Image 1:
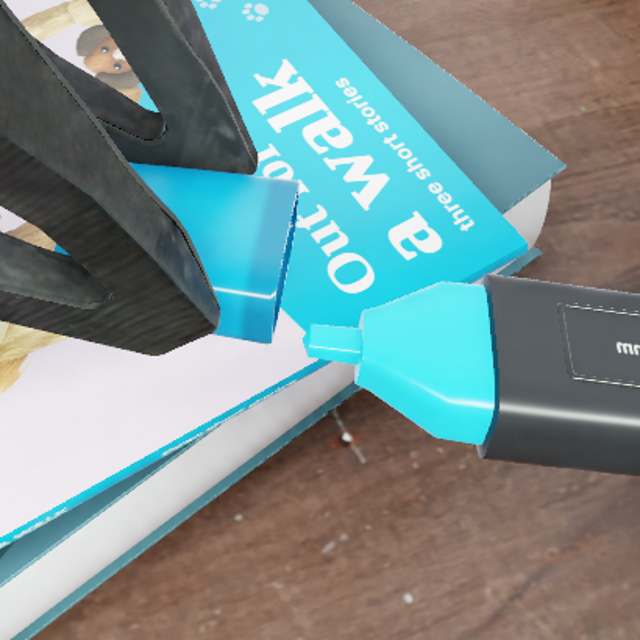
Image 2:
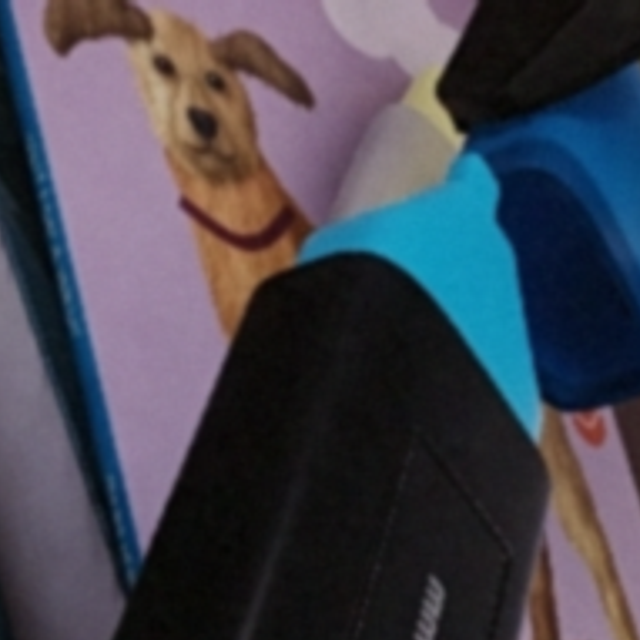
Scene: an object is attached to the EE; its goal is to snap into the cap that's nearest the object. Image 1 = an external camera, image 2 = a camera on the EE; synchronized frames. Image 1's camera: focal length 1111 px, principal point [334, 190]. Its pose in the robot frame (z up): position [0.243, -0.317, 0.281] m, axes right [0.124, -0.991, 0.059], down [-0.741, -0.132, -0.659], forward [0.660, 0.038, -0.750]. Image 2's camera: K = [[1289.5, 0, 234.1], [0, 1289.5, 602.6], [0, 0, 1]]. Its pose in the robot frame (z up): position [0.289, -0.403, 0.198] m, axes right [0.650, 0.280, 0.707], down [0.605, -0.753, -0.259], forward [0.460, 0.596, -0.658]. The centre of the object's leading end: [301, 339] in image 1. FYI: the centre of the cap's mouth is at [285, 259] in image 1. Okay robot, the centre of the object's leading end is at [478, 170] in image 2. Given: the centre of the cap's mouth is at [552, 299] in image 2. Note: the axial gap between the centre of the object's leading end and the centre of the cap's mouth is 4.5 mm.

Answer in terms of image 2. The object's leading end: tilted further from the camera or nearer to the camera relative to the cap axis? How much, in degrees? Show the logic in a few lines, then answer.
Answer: If it were straight, the object would be seen about 33° from end-on
It's seen about 39° from end-on
Its back end leans 39 - 33 = 6° further from the camera, so its leading end points nearer to the camera
Answer: nearer, 6°
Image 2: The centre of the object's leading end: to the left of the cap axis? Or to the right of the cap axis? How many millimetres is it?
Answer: left, 8.9 mm
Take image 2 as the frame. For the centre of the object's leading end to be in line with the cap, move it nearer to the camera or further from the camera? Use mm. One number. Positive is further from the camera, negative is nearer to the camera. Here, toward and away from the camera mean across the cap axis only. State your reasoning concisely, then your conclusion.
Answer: Image 2: leading end at [478, 170], cap at [552, 299]
Image 1: leading end at [301, 339], cap at [285, 259]
Let g be the gap along the axis, d the offset away from image 2's camera, and s the offset to the right in image 2
s ≈ -8.9 mm
In image 2 it looks -8.8 mm out along the axis: 0.61 g + 0.79 d + 0.05 s = -8.8
In image 1 it looks 3.8 mm out along the axis: 1.0 g + 0.06 d - 0.01 s = 3.8
Solving: g = 4.6 mm, d = -14.1 mm
Answer: 14.1
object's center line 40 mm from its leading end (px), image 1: [584, 375]
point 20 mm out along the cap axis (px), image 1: [418, 279]
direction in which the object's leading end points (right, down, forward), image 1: [-0.99, -0.13, -0.07]
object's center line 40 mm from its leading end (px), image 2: [355, 569]
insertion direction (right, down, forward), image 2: [0.29, -0.76, 0.58]
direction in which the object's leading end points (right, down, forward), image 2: [0.29, -0.81, 0.51]
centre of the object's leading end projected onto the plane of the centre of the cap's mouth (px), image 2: [488, 139]
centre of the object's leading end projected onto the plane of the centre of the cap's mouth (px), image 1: [269, 334]
